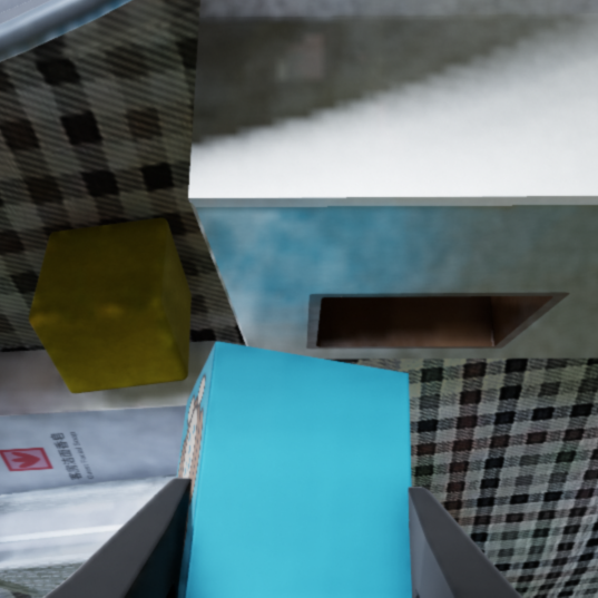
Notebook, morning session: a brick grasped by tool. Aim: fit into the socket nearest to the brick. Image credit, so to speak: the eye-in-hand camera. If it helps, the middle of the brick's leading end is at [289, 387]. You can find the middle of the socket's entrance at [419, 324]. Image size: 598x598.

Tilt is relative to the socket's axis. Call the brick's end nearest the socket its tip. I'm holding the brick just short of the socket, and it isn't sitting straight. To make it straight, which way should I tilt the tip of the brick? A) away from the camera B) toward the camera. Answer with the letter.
B

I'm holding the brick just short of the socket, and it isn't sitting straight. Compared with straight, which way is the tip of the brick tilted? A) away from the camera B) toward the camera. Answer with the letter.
A

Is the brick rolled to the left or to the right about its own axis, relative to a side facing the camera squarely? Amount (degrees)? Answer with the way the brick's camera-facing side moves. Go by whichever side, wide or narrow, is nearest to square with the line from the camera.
12.7° right

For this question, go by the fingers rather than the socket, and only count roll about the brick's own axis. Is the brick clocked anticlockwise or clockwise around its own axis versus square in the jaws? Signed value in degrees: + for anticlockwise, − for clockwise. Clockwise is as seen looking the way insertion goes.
-14.8

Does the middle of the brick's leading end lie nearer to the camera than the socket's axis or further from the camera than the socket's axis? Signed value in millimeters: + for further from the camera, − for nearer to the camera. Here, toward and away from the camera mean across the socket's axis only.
3

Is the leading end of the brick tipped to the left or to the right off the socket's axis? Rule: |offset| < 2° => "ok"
right

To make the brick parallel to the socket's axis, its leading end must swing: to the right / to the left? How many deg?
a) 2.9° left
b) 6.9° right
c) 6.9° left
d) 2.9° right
a

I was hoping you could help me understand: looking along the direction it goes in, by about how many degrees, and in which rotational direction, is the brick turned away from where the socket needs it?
15.4° clockwise
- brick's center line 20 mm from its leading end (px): [280, 506]
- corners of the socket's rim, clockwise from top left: [318, 296], [554, 295], [497, 346], [316, 347]
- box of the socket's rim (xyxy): [316, 295, 554, 347]
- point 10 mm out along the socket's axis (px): [423, 382]
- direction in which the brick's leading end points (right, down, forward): [0.06, -0.86, 0.51]
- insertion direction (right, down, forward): [0.00, -0.94, 0.35]
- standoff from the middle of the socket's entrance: 10 mm
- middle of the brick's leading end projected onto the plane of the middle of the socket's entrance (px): [289, 331]
